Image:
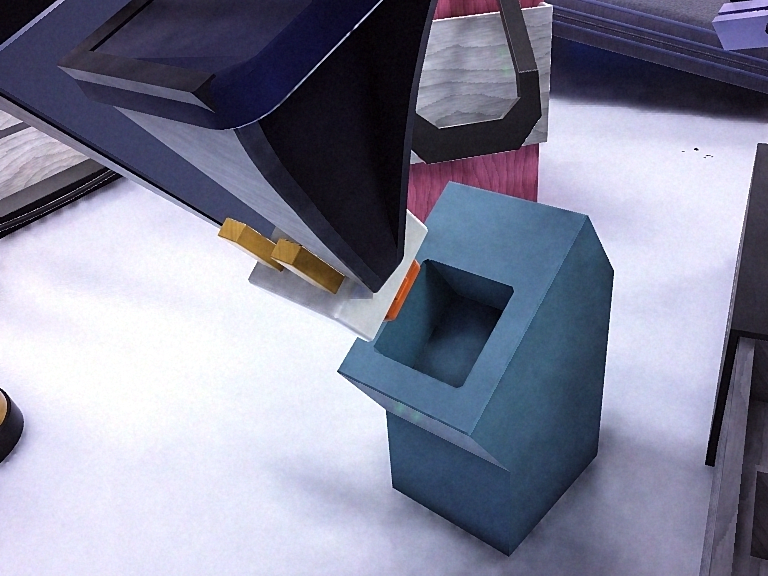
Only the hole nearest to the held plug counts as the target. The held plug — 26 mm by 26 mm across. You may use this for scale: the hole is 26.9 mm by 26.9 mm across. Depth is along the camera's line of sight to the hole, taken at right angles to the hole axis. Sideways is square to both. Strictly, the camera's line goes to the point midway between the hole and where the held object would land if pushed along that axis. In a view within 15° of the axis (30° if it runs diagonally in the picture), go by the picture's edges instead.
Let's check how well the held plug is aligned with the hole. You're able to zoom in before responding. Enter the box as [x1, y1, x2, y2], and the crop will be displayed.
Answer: [270, 160, 620, 510]
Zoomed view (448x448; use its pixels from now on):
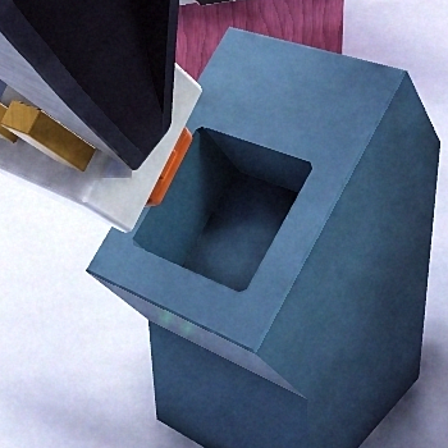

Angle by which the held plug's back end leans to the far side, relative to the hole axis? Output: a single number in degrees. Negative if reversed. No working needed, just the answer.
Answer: -3

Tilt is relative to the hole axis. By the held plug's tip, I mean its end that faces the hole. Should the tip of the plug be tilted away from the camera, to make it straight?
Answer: No

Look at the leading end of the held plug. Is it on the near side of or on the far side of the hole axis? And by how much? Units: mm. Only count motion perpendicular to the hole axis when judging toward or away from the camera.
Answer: 4 mm to the far side

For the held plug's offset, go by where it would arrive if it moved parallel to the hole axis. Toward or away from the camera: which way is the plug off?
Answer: Away from the camera

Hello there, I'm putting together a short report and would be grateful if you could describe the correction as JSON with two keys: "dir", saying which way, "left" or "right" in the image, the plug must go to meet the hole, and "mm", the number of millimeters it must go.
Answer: {"dir": "right", "mm": 5}

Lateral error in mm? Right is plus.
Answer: -5 mm

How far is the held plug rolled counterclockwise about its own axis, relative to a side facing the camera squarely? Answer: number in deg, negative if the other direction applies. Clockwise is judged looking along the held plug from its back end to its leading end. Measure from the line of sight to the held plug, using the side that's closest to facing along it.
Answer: 12

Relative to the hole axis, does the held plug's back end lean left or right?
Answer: left

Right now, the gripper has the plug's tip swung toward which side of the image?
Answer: Right

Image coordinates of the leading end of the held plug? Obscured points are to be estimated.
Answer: [129, 153]

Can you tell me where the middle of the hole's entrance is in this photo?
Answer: [219, 204]

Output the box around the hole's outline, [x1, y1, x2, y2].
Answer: [129, 125, 315, 294]

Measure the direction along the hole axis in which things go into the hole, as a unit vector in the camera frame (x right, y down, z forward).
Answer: [0.45, 0.46, 0.76]

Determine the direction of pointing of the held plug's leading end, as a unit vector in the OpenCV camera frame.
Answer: [0.49, 0.36, 0.79]

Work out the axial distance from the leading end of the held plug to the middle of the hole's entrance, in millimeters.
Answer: 23

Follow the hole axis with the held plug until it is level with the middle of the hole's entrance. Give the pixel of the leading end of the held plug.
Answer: [186, 211]

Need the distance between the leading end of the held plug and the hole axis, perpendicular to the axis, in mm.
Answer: 7

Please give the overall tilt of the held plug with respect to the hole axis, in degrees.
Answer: 7
